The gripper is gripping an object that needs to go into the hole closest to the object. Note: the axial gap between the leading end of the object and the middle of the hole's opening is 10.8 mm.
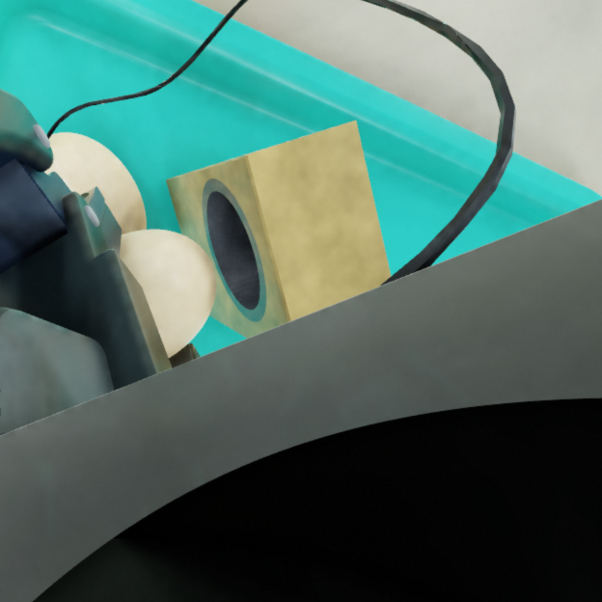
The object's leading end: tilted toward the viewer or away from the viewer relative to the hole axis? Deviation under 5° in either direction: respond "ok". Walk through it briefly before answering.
If it were straight, the object would be seen about 75° from end-on
It's seen about 78° from end-on
Its rear end leans 78 - 75 = 3° away from the viewer, so its leading end points toward the viewer
=> ok
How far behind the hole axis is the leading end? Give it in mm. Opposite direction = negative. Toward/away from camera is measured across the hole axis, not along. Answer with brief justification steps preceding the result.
Leading end at (207, 257), hole at (231, 251)
Gap along the axis ≈ 10.8 mm
Pushed straight in, it lands at (238, 247)
Its miss has a component of 8.1 px toward the viewer
Scale that way ≈ 0.93 px/mm
Offset = 8.1 / 0.93 = 8.7 mm
=> -8.7
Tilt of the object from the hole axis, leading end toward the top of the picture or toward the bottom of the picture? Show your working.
Leading end at (207, 257)
20 mm back along its center line: (154, 289)
If it were straight, that would be at (149, 277)
The difference has a component of 13.3 px toward the bottom of the picture
At about 3.12 px/mm, that's 13.3 / 3.12 = 4.3 mm
Its rear end leans asin(4.3 / 20) = 12° that way, so its leading end points toward the top of the picture
=> up
